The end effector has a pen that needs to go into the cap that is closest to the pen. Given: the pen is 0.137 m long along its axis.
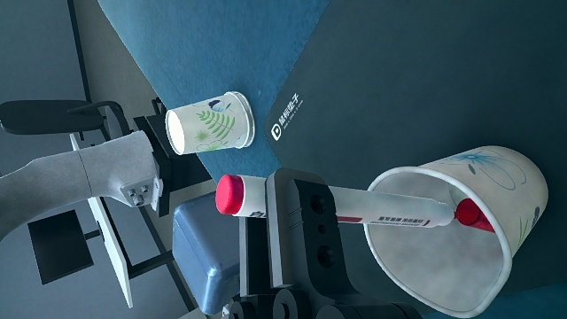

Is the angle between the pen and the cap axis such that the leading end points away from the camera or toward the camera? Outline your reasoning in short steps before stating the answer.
Leading end at (456, 215)
50 mm back along its center line: (395, 209)
If it were straight, that would be at (382, 196)
The difference has a component of 14.0 px toward the camera
At about 1.37 px/mm, that's 14.0 / 1.37 = 10.2 mm
Its back end leans asin(10.2 / 50) = 12° that way, so its leading end points away from the camera
Answer: Away
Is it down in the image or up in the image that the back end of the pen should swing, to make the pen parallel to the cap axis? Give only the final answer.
Up
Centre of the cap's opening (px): (467, 211)
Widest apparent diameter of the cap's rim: 25 px
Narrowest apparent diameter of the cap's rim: 22 px
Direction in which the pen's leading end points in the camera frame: [0.84, 0.14, 0.52]
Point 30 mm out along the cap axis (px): (426, 200)
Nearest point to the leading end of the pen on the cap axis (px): (458, 209)
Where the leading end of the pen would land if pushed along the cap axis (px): (466, 217)
